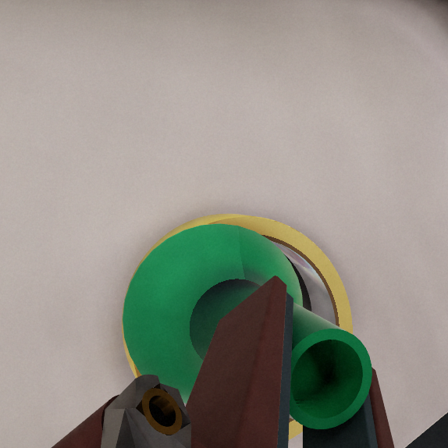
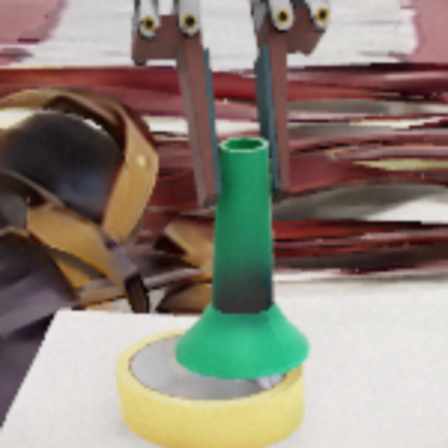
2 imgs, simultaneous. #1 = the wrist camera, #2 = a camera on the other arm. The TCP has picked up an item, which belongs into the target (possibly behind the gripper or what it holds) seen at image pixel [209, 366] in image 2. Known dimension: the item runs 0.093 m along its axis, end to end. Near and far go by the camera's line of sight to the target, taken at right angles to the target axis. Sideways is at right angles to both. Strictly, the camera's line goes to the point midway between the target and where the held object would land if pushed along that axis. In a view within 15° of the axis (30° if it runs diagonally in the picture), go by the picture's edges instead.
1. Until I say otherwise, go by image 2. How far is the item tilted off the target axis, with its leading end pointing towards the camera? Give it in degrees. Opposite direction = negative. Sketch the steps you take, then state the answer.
If it were straight, the item would be seen about 67° from end-on
It's seen about 69° from end-on
Its back end leans 69 - 67 = 2° further from the camera, so its leading end points nearer to the camera
Answer: 2
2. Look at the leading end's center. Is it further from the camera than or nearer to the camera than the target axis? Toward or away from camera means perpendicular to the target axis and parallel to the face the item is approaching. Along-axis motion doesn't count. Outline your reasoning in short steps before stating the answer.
Image 2: leading end at (242, 351), target at (209, 366)
Image 1: leading end at (217, 314), target at (252, 333)
Let g be the gap along the axis, d the offset away from image 2's camera, and s the offset to the right in image 2
s ≈ 16.6 mm
In image 2 it looks 7.0 mm out along the axis: 0.91 g + 0.41 d = 7.0
In image 1 it looks -1.0 mm across the axis (down is positive): 0.88 d - 0.47 s = -1.0
Solving: g = 4.2 mm, d = 7.7 mm
Answer: Further
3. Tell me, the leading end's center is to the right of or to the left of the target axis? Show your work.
Leading end at (242, 351), target at (209, 366)
Gap along the axis ≈ 4.4 mm
Pushed straight in, it lands at (241, 359)
Its miss has a component of 32.5 px to the right
Scale that way ≈ 1.95 px/mm
Offset = 32.5 / 1.95 = 16.7 mm
Answer: Right
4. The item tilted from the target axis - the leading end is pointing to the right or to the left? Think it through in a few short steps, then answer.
Leading end at (242, 351)
50 mm back along its center line: (241, 244)
If it were straight, that would be at (245, 246)
The difference has a component of 3.7 px to the left
At about 2.06 px/mm, that's 3.7 / 2.06 = 1.8 mm
Its back end leans asin(1.8 / 50) = 2° that way, so its leading end points to the right
Answer: Right
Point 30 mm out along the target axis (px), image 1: (280, 347)
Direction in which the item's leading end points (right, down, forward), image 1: [-0.39, -0.05, 0.92]
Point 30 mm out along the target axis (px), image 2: (210, 304)
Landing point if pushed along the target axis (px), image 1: (214, 312)
